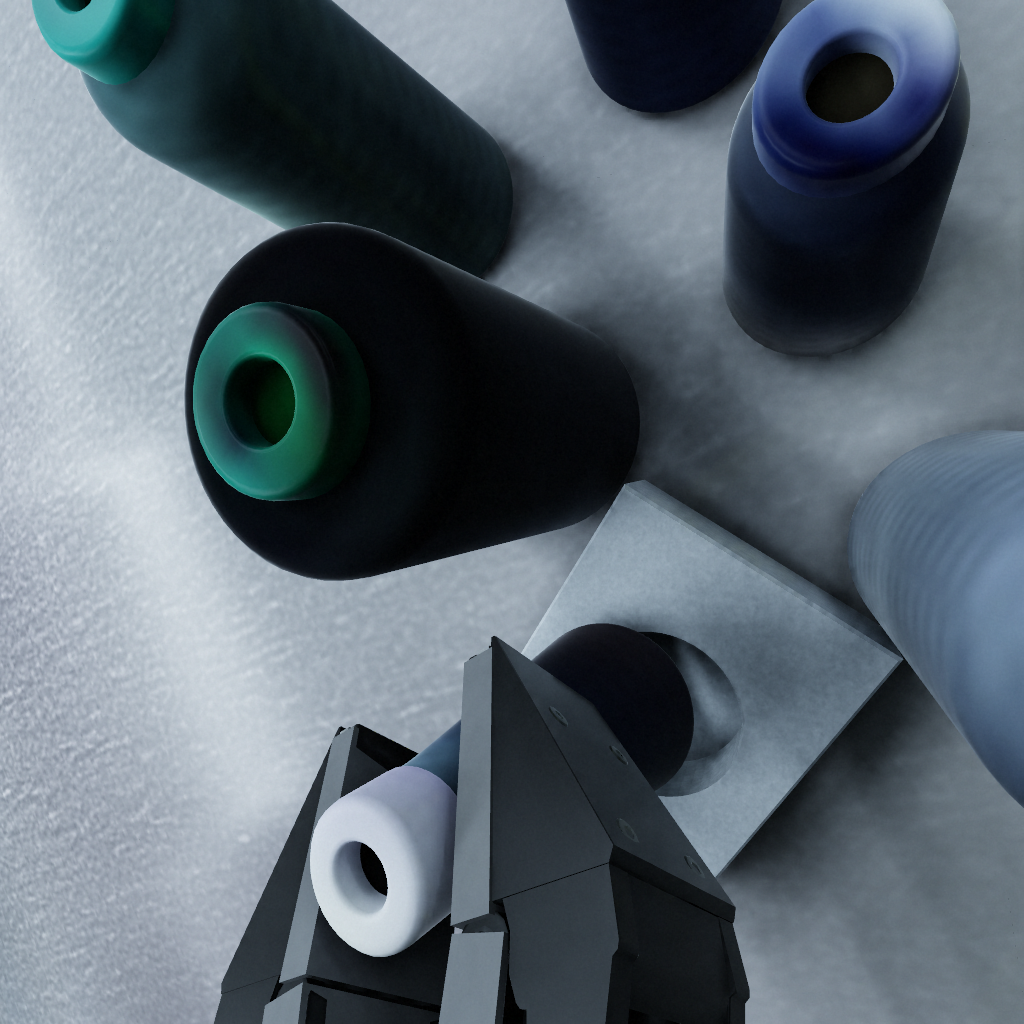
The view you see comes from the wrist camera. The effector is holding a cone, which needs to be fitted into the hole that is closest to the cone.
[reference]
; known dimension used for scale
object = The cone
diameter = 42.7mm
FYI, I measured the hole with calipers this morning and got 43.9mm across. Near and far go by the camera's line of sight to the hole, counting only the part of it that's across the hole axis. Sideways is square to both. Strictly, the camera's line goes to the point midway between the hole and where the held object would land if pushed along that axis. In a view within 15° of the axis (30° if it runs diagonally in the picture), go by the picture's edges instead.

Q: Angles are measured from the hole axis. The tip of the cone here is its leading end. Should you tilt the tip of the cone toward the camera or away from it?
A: toward
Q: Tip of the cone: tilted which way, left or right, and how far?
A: 8.4° to the right
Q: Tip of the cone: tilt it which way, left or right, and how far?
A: 8.4° to the left
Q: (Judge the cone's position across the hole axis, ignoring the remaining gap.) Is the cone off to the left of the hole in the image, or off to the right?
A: It's off to the left.
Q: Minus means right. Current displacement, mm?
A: 9.8 mm
